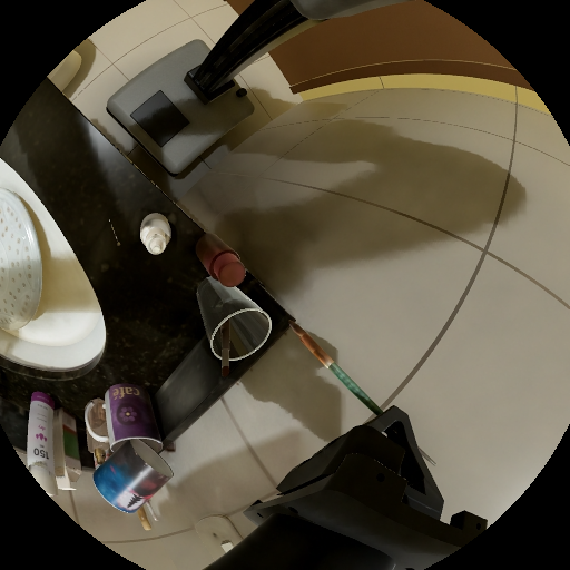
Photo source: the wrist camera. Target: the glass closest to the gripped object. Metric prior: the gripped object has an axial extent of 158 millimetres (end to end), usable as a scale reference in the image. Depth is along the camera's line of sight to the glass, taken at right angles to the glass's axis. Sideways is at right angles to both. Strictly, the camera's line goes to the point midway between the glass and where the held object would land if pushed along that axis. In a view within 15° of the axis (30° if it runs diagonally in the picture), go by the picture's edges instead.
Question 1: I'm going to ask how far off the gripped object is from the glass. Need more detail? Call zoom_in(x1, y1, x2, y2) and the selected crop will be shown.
zoom_in(180, 180, 390, 390)
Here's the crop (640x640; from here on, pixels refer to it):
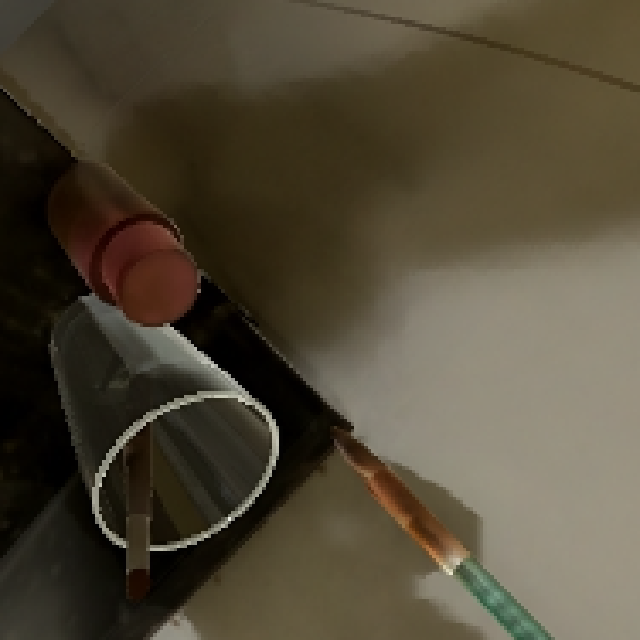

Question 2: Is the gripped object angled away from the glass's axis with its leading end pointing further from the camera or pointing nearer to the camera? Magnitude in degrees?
6° nearer

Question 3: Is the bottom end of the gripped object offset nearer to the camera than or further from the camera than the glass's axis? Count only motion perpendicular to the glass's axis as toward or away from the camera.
Nearer

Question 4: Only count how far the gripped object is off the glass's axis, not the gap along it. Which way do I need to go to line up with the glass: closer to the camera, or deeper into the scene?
Deeper into the scene.

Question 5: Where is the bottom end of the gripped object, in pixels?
[333, 429]

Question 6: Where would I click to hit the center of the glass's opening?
[190, 478]

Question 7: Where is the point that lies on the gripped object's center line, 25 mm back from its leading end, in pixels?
[393, 491]

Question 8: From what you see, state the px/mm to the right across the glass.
3.0

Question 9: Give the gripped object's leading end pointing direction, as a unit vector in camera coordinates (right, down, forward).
[-0.58, -0.53, 0.62]

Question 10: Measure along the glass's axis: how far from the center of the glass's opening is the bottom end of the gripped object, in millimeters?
37.8 mm

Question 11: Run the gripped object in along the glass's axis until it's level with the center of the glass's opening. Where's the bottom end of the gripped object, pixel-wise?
[263, 356]

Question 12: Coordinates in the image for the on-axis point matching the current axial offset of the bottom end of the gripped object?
[247, 560]

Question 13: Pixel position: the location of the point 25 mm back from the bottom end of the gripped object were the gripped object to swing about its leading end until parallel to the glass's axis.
[391, 487]
